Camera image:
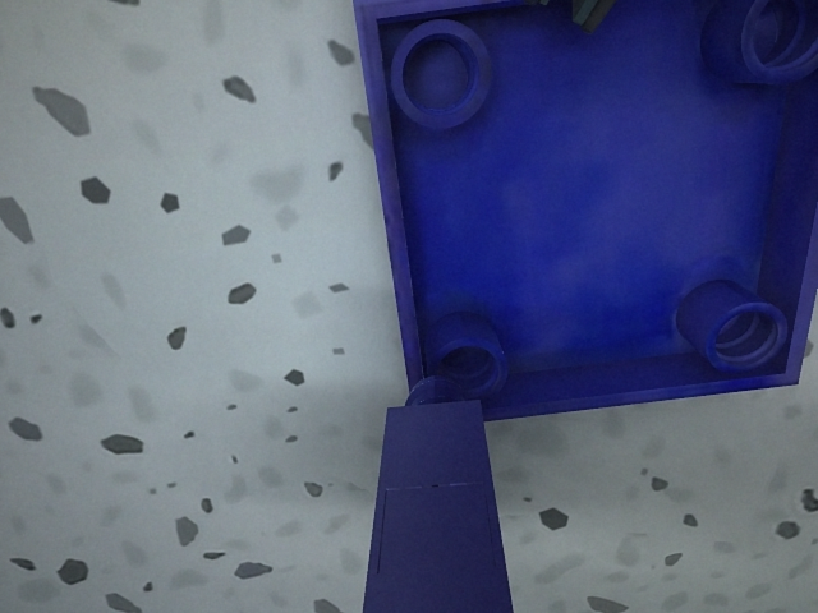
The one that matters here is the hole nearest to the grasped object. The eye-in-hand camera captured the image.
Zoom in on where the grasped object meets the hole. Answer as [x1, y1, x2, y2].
[310, 280, 640, 610]
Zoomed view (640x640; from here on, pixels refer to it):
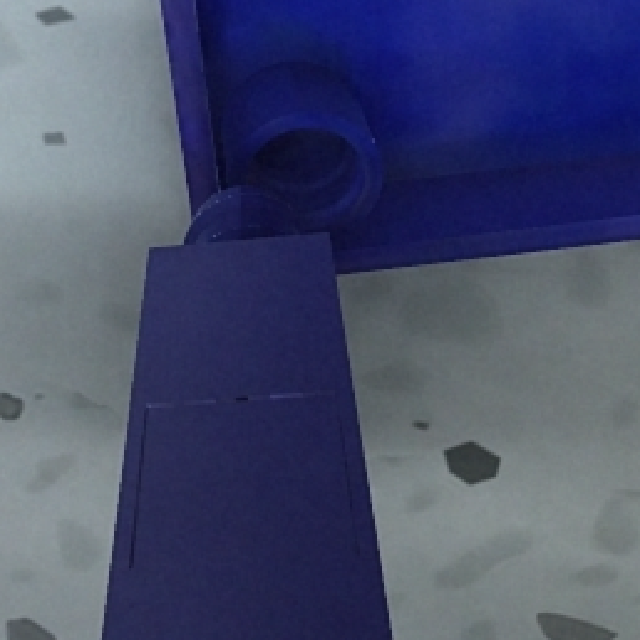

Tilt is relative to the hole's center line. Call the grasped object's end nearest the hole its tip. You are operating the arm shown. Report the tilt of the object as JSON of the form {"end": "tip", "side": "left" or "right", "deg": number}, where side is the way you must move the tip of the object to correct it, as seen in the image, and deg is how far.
{"end": "tip", "side": "left", "deg": 3}

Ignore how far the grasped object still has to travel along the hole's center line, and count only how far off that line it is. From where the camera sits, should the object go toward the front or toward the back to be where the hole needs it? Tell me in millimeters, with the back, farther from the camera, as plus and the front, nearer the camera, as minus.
+3.7 mm

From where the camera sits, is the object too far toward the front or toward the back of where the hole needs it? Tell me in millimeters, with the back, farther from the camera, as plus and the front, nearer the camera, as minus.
-3.7 mm

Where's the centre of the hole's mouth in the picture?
(305, 180)

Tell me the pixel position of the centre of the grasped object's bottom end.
(245, 230)

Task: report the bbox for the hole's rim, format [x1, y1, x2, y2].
[245, 127, 365, 230]

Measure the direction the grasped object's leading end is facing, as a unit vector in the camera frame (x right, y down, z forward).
[0.03, -0.40, 0.92]

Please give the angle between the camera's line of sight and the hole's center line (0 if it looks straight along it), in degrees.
32

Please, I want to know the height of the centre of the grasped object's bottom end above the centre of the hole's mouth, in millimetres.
19.7

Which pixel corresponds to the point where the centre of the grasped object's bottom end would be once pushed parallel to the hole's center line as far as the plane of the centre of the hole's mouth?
(238, 177)

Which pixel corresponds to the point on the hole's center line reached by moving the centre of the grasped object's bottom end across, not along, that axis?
(318, 233)

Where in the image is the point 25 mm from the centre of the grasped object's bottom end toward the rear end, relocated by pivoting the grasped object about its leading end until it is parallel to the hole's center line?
(257, 311)
